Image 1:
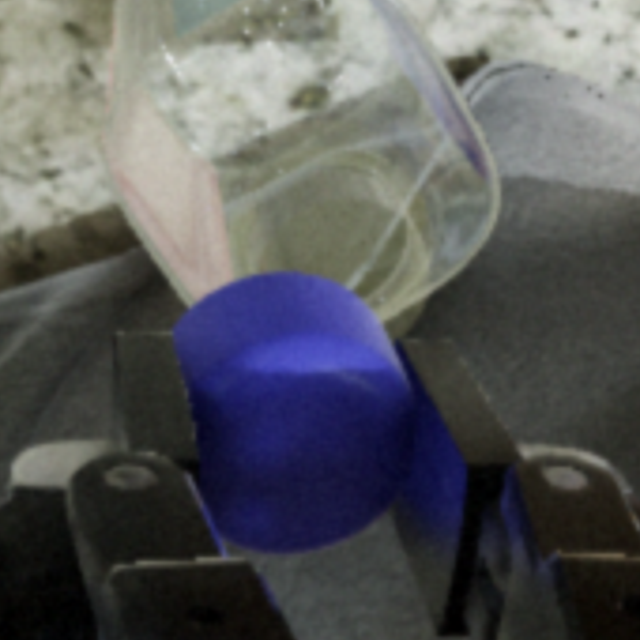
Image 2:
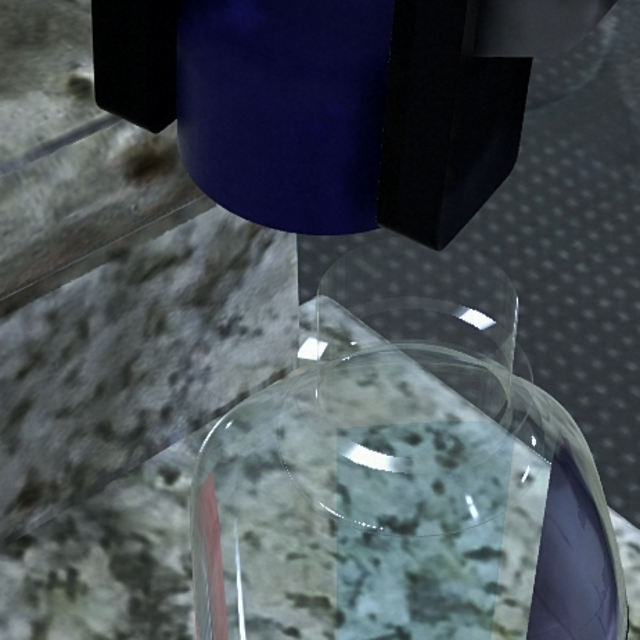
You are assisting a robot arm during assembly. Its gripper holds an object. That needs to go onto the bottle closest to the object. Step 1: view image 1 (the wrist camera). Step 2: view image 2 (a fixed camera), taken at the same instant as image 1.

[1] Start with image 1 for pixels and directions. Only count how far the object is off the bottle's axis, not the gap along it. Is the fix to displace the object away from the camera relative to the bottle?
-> No

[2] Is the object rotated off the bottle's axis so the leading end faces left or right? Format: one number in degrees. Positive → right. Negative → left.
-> -3.7

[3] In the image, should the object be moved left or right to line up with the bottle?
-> Right

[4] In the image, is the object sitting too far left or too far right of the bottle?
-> Left

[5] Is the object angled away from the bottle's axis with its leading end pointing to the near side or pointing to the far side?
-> near side

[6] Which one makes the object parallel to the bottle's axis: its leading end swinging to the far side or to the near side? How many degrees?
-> 2.6° to the far side
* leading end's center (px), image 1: (274, 381)
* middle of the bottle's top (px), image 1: (343, 282)
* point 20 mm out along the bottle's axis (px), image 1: (363, 343)
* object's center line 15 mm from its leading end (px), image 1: (293, 441)
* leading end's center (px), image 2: (316, 144)
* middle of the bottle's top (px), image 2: (418, 300)
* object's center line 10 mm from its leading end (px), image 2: (320, 75)
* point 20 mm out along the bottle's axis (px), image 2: (423, 174)
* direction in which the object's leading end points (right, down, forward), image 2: [-0.16, 0.65, 0.74]
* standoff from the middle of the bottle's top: 22.7 mm
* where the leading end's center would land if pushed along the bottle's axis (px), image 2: (319, 290)
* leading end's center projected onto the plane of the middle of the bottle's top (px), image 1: (260, 308)
